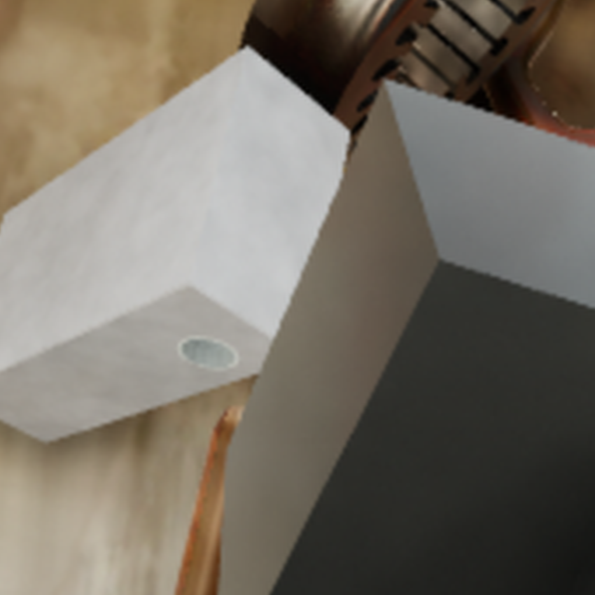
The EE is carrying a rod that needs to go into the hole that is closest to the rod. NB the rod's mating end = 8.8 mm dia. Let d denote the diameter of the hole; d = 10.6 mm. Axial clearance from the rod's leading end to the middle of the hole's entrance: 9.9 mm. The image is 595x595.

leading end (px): [240, 414]
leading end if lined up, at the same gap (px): [197, 400]
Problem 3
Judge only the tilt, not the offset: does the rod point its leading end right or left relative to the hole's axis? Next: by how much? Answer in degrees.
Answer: 0°
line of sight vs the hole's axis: 62°
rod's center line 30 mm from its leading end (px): [206, 564]
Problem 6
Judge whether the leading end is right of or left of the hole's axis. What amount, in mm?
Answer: right, 8 mm
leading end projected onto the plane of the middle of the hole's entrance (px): [250, 367]
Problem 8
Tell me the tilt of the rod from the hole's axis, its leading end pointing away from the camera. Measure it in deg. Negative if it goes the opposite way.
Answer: 0
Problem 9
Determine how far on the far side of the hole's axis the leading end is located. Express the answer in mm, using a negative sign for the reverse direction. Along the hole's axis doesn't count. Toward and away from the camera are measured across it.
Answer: +2
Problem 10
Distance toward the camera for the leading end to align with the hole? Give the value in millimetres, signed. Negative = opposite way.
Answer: +2
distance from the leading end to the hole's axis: 9 mm
